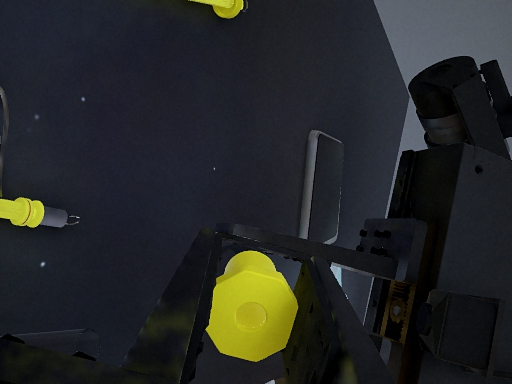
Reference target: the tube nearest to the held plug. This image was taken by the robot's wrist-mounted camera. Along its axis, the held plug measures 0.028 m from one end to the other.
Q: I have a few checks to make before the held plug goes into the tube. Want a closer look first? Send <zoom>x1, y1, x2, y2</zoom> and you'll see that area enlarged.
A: <zoom>200, 230, 310, 340</zoom>
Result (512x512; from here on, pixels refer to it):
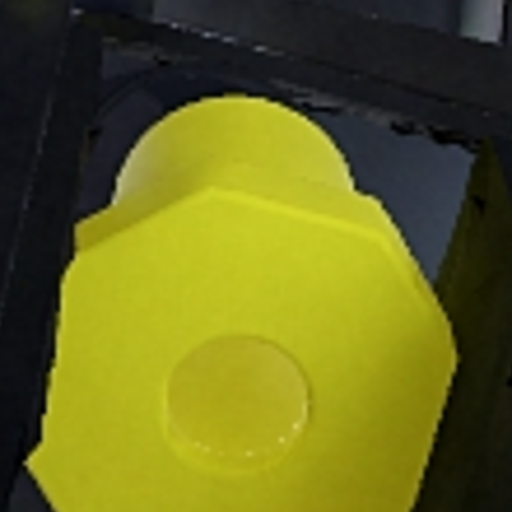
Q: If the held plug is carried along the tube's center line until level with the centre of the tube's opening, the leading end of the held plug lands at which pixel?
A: [226, 205]
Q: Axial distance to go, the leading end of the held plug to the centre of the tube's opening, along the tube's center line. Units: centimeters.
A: Can't tell exactly from nearly end-on: probably 0.20 to 1.80 cm. A look from the side would help.
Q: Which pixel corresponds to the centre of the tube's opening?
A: [199, 196]
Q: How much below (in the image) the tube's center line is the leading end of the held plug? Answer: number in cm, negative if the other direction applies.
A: 0.06
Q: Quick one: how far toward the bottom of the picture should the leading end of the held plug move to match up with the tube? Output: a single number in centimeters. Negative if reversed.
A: -0.06
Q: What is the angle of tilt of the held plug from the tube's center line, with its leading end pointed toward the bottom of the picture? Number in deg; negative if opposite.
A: -19
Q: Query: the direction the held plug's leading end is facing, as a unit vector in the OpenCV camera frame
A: [-0.02, -0.20, 0.98]
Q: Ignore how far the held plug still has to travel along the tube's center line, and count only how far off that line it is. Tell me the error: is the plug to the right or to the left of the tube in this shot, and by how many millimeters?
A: To the right, 1.8 millimeters
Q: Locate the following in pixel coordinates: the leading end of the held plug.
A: [234, 209]
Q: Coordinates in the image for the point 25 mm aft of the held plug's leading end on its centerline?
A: [236, 378]
